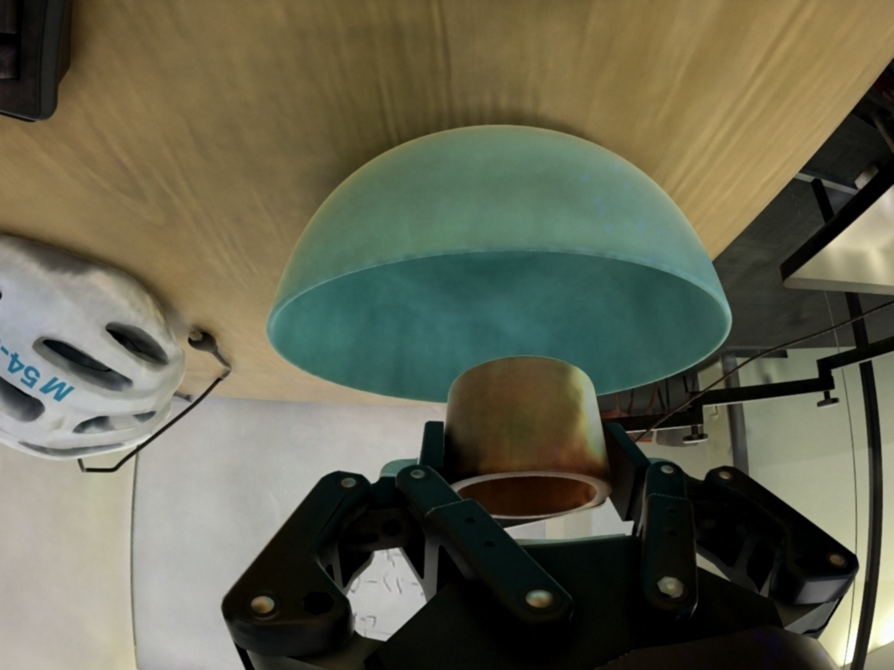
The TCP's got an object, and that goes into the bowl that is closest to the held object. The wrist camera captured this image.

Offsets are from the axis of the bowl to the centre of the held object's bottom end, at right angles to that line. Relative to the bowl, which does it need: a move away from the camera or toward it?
toward

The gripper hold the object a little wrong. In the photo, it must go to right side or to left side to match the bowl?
Left side

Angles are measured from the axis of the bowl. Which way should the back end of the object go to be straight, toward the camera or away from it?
Away from the camera, by 18.1°.

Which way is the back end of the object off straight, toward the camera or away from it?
Toward the camera, by 18.1°.

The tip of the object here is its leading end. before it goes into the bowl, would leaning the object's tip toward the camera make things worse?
no
